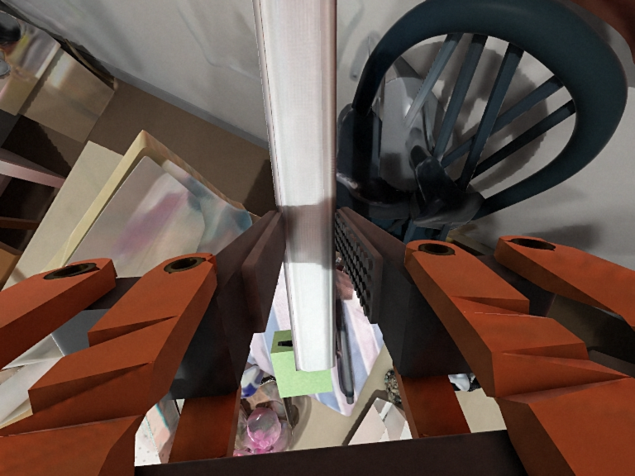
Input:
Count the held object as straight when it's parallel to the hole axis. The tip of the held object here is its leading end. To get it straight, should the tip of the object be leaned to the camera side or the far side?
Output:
Lean it 3.7° to the camera side.
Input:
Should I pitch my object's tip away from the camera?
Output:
No.
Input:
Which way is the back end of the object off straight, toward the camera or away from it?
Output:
Toward the camera, by 3.7°.
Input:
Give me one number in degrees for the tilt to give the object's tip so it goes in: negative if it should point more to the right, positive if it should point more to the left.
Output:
-2.5°
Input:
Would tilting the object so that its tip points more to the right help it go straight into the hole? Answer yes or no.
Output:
yes
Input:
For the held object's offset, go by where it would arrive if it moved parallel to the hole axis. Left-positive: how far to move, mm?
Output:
10.4 mm
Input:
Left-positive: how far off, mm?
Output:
-10.4 mm
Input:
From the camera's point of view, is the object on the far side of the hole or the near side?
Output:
The near side
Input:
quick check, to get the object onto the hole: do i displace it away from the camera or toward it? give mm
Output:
away from the camera, 30.9 mm
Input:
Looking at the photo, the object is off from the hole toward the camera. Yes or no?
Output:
Yes
